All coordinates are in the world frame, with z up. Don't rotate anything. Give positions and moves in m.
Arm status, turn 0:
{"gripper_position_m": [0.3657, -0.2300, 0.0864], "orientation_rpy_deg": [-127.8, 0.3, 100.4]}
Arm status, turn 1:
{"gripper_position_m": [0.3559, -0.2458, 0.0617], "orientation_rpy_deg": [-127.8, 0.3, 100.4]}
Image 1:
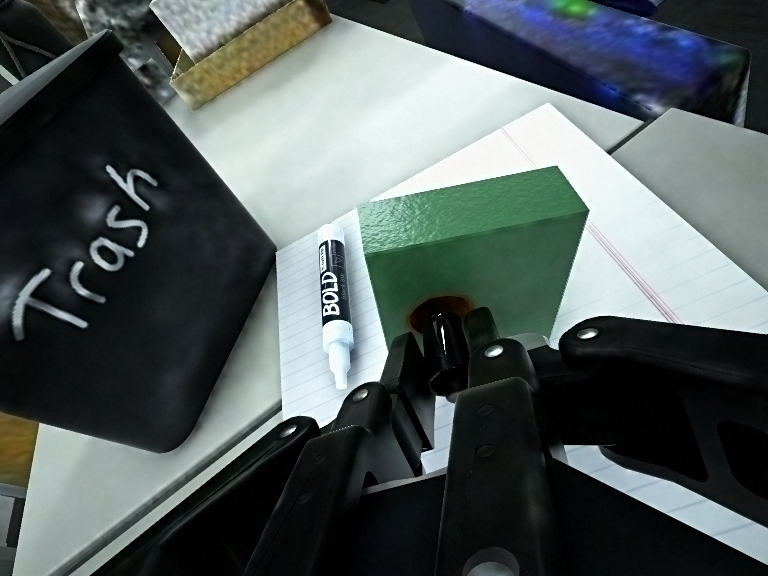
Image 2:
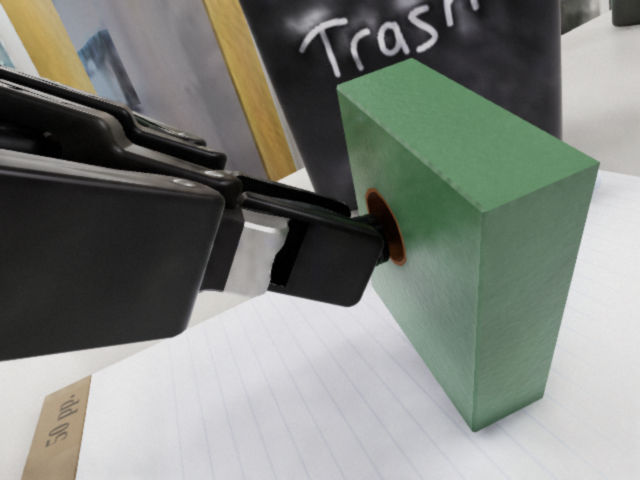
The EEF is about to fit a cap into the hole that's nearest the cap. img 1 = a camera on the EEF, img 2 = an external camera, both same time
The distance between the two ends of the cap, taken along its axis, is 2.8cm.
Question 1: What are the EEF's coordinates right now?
[0.3559, -0.2458, 0.0617]
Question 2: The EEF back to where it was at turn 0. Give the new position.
[0.3657, -0.2300, 0.0864]
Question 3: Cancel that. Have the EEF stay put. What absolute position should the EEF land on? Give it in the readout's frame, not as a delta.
[0.3559, -0.2458, 0.0617]
